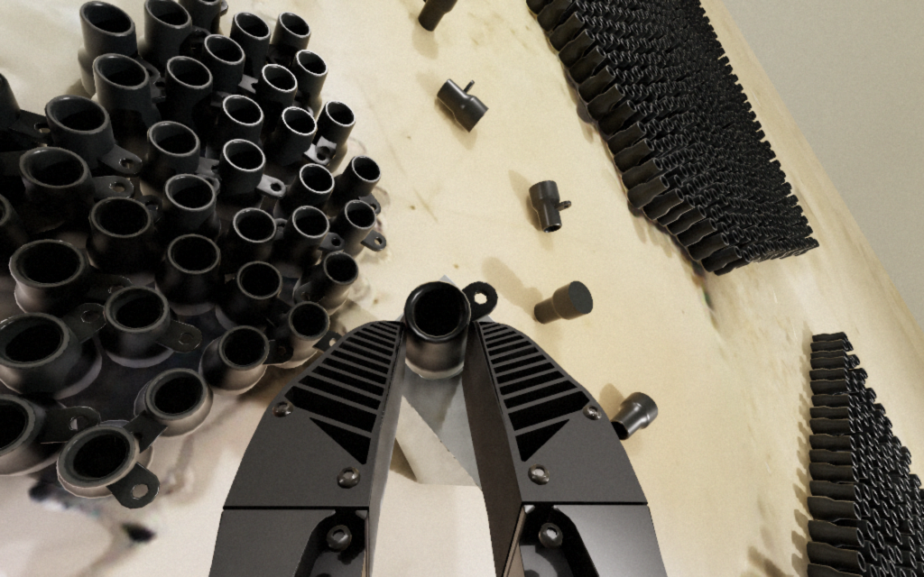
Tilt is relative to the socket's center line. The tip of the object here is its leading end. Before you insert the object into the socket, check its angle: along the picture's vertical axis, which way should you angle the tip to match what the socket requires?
Down

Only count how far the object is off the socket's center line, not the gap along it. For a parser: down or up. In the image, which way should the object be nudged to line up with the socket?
up

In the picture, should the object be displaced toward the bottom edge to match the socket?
No

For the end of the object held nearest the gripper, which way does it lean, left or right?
right

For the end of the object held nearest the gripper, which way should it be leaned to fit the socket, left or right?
left

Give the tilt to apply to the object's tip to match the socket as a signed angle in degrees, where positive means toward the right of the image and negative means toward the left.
+13.7°
